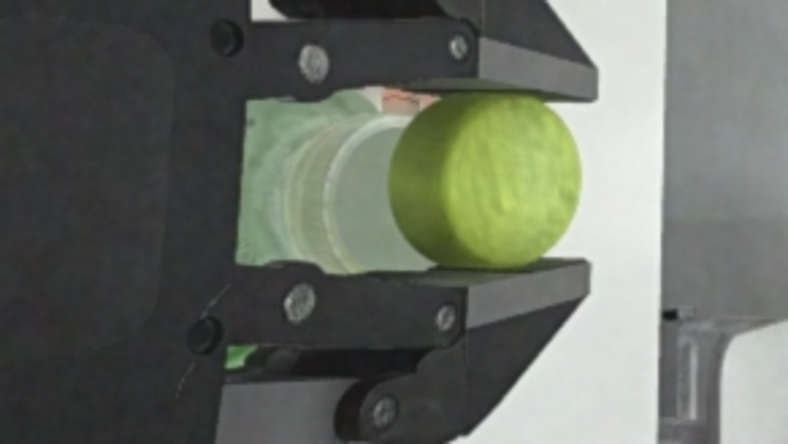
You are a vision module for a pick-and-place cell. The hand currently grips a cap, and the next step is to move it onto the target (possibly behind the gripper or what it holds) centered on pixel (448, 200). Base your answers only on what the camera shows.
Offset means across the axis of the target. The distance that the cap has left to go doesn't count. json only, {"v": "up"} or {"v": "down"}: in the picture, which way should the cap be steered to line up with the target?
{"v": "down"}

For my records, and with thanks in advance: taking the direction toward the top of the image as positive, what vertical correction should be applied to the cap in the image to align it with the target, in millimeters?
-3 mm

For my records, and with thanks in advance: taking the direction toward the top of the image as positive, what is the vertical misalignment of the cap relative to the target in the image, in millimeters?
+3 mm

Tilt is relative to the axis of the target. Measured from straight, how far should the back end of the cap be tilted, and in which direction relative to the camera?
10°, away from the camera

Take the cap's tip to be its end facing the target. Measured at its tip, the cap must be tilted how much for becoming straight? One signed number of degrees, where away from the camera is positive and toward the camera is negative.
-10°

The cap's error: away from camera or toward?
Away from the camera.

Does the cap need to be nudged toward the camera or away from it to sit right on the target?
Toward it

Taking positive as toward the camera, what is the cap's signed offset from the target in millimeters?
-2 mm
